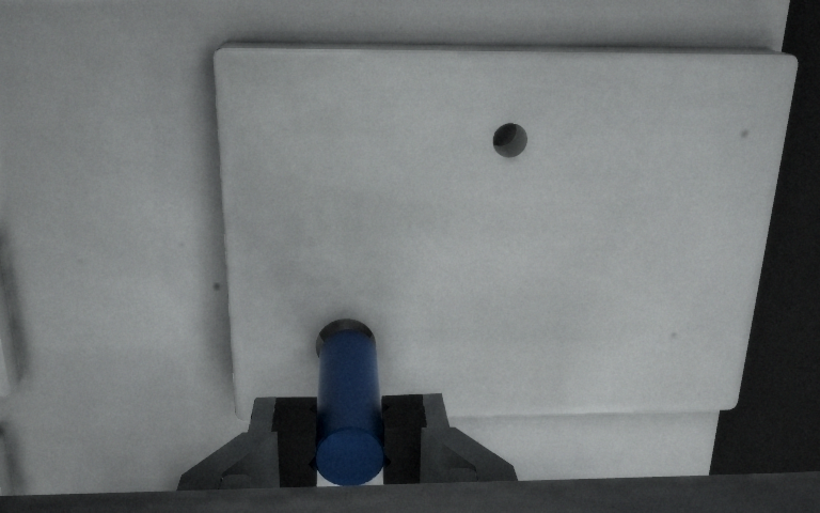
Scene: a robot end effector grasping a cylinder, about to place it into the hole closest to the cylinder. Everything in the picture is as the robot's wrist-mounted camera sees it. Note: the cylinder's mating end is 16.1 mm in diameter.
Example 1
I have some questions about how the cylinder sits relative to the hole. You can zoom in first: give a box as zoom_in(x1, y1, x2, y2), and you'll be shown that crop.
zoom_in(250, 273, 490, 513)
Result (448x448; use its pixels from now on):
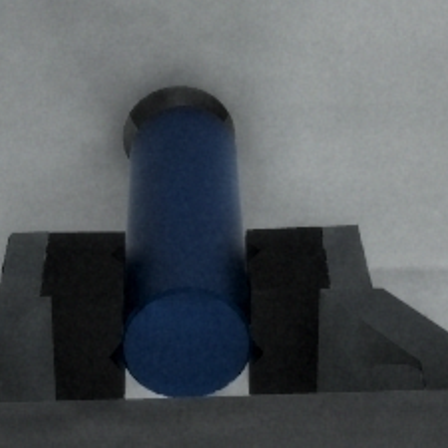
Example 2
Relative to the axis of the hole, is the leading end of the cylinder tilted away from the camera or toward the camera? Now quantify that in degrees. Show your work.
If it were straight, the cylinder would be seen about 27° from end-on
It's seen about 27° from end-on
Its back end leans 27 - 27 = 0°
Answer: 0 degrees
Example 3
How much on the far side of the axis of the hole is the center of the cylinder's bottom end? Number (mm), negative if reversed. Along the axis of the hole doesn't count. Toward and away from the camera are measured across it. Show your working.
Leading end at [183, 152], hole at [179, 137]
Gap along the axis ≈ 1.4 mm
Pushed straight in, it lands at [183, 148]
Its miss has a component of 10.6 px away from the camera
Scale that way ≈ 5.92 px/mm
Offset = 10.6 / 5.92 = 1.8 mm
Answer: 1.8
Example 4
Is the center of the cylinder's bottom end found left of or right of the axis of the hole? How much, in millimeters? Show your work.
Leading end at [183, 152], hole at [179, 137]
Gap along the axis ≈ 1.4 mm
Pushed straight in, it lands at [183, 148]
Its miss has a component of 4.2 px right
Scale that way ≈ 6.59 px/mm
Offset = 4.2 / 6.59 = 0.6 mm
Answer: 0.6 mm right
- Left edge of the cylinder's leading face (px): [130, 153]
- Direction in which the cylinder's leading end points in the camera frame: [-0.07, -0.35, 0.93]
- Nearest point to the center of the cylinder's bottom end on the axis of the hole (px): [179, 141]
